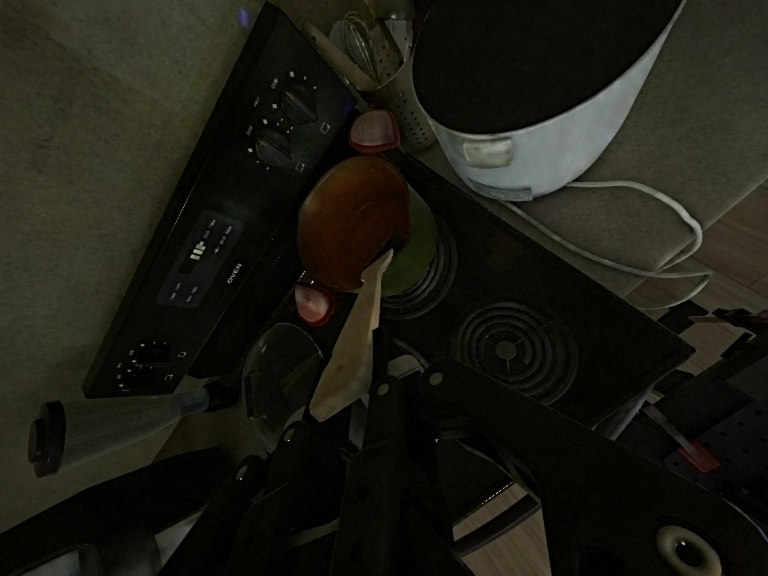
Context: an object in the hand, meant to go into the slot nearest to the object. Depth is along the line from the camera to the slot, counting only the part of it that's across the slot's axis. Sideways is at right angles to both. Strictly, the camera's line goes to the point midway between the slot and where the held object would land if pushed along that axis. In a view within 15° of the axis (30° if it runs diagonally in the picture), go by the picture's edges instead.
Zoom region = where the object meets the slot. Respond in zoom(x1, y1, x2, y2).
zoom(280, 190, 460, 370)
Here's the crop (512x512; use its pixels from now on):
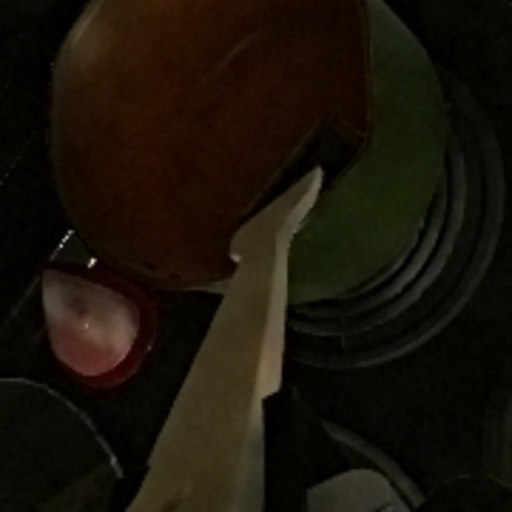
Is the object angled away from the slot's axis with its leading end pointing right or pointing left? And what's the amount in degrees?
left, 1 deg
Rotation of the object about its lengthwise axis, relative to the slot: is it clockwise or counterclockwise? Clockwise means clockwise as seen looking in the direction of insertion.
clockwise
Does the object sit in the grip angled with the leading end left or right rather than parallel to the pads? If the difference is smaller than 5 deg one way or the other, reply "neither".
neither
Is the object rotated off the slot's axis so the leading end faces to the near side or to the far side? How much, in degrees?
far side, 10 deg
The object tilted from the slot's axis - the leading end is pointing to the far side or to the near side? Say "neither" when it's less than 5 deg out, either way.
far side
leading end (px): (279, 198)
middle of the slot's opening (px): (288, 179)
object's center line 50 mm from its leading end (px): (274, 216)
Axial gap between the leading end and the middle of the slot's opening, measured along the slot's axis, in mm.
Can't tell exactly from this far: probably 24 to 68 mm. A closer look would help.
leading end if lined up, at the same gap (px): (277, 205)
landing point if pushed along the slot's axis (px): (290, 172)
